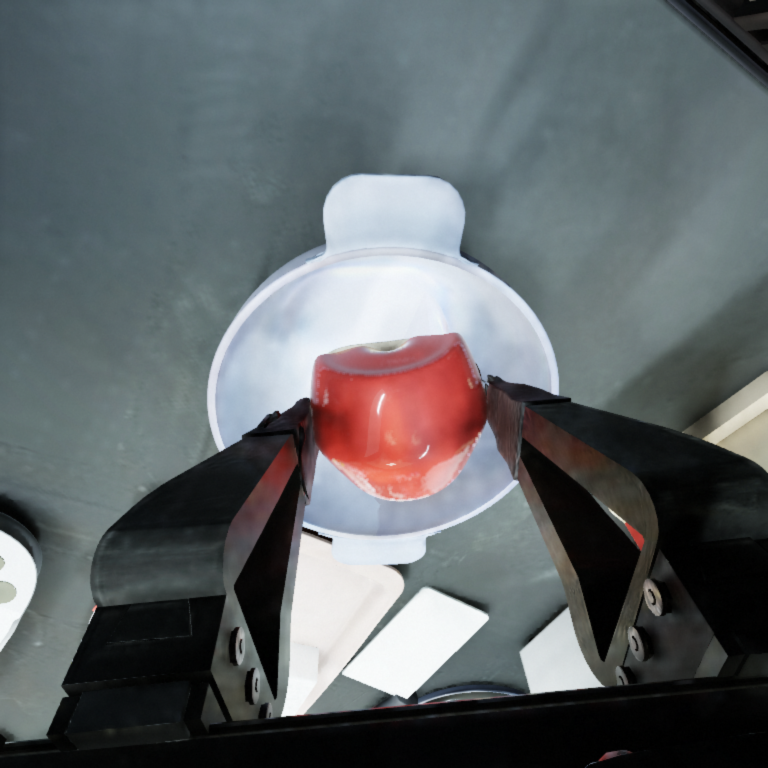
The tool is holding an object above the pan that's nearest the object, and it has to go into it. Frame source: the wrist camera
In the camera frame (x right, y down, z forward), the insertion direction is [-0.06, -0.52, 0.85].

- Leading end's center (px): x=398, y=410
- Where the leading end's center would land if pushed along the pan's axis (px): x=394, y=385
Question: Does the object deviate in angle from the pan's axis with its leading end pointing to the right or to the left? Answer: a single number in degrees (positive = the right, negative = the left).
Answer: -1
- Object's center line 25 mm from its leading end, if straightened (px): x=406, y=464
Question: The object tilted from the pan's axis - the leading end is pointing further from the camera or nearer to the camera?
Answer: Further
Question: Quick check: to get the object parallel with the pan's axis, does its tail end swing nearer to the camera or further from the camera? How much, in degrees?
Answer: Further, 4°
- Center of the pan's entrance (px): x=386, y=420
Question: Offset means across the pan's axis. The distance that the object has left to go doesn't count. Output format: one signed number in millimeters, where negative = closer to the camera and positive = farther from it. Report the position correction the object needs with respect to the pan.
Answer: 13.3
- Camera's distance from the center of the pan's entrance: 17.2 cm
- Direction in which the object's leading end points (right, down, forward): [-0.06, -0.45, 0.89]
